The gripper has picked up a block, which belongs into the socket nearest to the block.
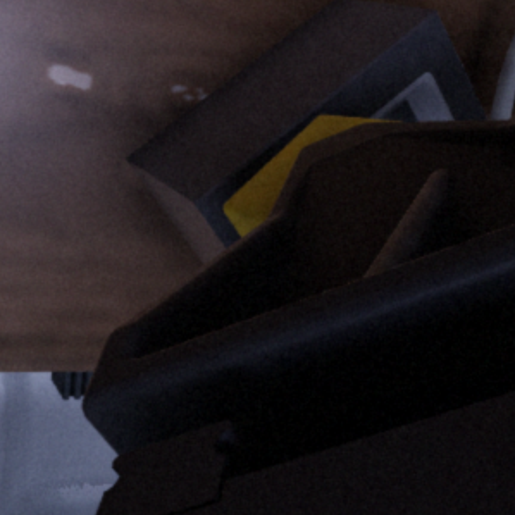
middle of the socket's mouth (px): (405, 178)
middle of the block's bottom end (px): (305, 214)
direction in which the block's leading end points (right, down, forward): [-0.64, -0.15, 0.75]
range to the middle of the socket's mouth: 17.6 cm
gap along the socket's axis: 5.2 mm
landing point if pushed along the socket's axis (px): (291, 206)
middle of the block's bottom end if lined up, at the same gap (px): (420, 184)
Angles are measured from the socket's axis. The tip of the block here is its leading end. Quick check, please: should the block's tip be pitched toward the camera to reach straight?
No
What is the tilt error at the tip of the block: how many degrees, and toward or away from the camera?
5° toward the camera
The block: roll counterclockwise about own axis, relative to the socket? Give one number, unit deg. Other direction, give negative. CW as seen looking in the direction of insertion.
-1
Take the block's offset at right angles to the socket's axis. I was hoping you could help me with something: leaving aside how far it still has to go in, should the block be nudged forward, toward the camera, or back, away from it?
back
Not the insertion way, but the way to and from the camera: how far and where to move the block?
20.0 mm farther from the camera
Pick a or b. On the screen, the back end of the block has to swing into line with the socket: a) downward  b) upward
a
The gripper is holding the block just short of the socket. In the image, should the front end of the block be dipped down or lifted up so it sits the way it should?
up
